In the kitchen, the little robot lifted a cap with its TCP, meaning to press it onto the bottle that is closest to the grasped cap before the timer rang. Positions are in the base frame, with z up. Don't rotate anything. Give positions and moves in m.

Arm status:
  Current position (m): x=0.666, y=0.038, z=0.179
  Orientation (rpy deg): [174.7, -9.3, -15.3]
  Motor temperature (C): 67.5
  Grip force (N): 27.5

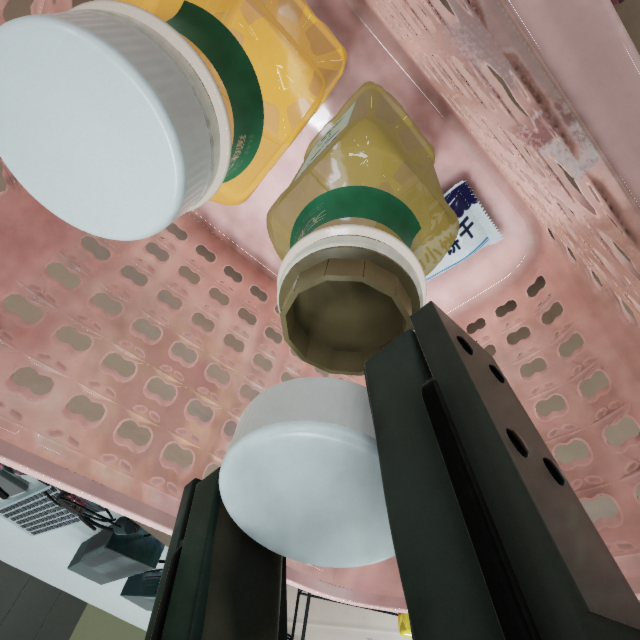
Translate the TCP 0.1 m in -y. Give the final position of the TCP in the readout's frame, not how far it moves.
x=0.666, y=-0.062, z=0.179
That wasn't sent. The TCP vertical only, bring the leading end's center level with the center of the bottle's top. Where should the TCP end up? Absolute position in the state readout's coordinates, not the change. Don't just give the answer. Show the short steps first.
Now at x=0.666, y=0.038, z=0.179
Move by x=0.000, y=0.000, z=-0.028
x: 0.666 + 0.000 = 0.666
y: 0.038 + 0.000 = 0.038
z: 0.179 - 0.028 = 0.151
So: x=0.666, y=0.038, z=0.151
